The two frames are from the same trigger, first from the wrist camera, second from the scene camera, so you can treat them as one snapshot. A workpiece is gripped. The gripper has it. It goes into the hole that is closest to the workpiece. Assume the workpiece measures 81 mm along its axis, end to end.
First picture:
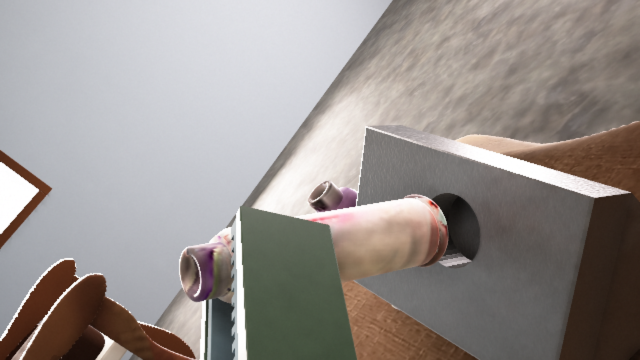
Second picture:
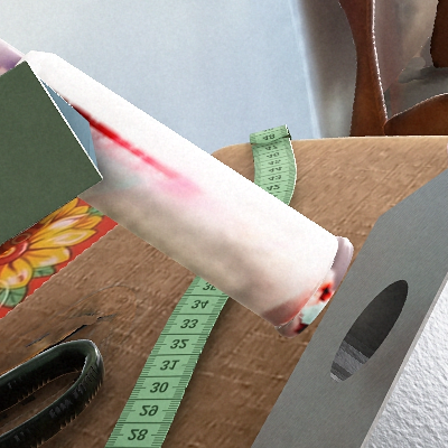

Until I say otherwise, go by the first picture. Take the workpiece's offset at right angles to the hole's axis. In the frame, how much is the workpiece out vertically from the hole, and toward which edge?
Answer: 1.6 mm, toward the top edge
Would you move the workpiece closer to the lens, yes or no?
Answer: No
